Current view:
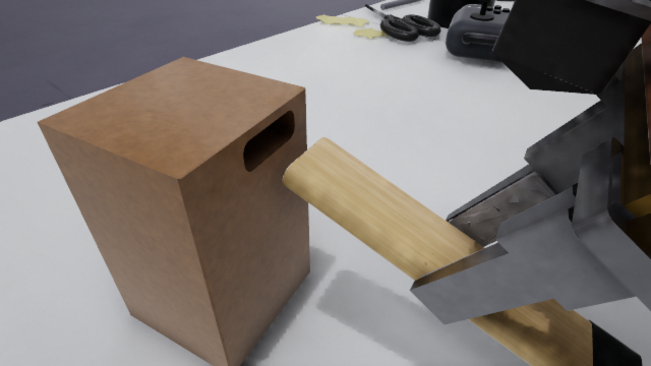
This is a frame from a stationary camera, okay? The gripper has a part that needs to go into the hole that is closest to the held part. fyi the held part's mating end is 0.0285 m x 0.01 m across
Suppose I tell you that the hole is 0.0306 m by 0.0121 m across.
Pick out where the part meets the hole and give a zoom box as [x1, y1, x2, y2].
[190, 10, 540, 360]
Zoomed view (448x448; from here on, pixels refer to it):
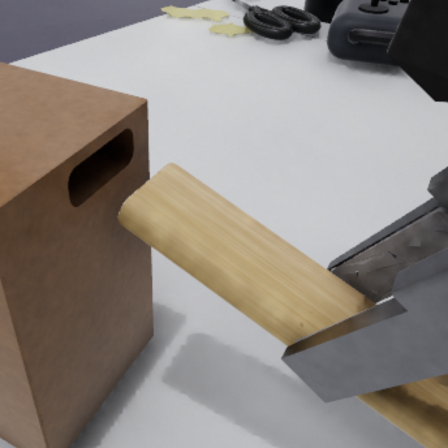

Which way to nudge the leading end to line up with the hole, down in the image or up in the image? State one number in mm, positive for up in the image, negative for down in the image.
2.6

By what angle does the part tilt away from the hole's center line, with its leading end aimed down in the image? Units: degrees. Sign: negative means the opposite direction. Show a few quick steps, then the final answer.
Leading end at [144, 188]
50 mm back along its center line: [286, 290]
If it were straight, that would be at [310, 243]
The difference has a component of 54.8 px down in the image
At about 3.72 px/mm, that's 54.8 / 3.72 = 14.7 mm
Its tail end leans asin(14.7 / 50) = 17° that way, so its leading end points up in the image
Answer: -17

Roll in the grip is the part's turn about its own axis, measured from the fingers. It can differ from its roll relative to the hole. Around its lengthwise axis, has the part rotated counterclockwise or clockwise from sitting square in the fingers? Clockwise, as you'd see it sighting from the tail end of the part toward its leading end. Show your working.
Across its leading end, its midline runs from [139, 199] to [149, 177]
Square in the fingers, that would run from [139, 199] to [148, 177]
So it's rolled about 2° clockwise
Answer: Clockwise

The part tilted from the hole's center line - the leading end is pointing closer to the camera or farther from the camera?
Closer

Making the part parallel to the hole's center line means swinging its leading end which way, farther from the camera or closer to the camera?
Farther

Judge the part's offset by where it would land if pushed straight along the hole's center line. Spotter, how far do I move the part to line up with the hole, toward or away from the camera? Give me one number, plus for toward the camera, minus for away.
+13.3 mm

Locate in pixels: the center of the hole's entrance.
[103, 166]

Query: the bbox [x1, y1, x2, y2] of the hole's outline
[68, 129, 133, 206]

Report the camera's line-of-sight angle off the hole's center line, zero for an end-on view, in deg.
59°

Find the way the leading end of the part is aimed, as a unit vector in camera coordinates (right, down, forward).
[-0.80, -0.58, 0.14]

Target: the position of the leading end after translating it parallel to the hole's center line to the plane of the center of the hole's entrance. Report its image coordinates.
[123, 182]
